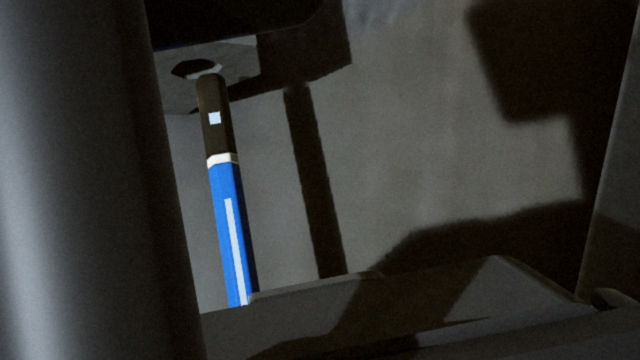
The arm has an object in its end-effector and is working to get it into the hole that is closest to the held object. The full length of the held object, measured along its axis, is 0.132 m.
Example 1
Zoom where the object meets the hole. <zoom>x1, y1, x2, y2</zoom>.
<zoom>120, 50, 280, 210</zoom>
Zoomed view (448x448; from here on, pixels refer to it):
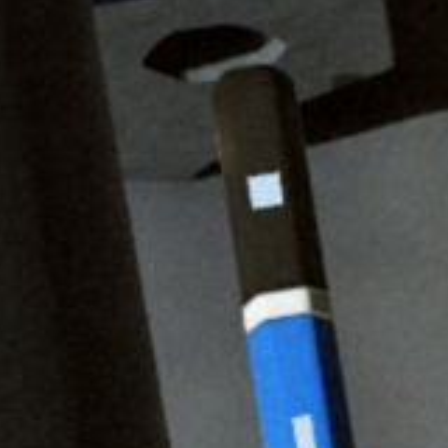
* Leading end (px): (249, 72)
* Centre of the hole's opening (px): (214, 54)
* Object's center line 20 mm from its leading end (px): (281, 270)
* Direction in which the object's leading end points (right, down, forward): [-0.18, -0.95, 0.24]
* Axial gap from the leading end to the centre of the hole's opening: 3 mm
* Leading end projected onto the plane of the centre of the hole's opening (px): (245, 43)
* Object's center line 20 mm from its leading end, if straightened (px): (277, 272)

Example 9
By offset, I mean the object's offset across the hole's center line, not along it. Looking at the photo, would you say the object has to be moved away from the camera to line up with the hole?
Yes

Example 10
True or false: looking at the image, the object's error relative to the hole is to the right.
True

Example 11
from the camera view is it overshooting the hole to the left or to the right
to the right

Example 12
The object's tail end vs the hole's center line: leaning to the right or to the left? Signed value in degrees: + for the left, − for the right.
-1

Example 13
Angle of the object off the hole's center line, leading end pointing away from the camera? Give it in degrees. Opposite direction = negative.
1
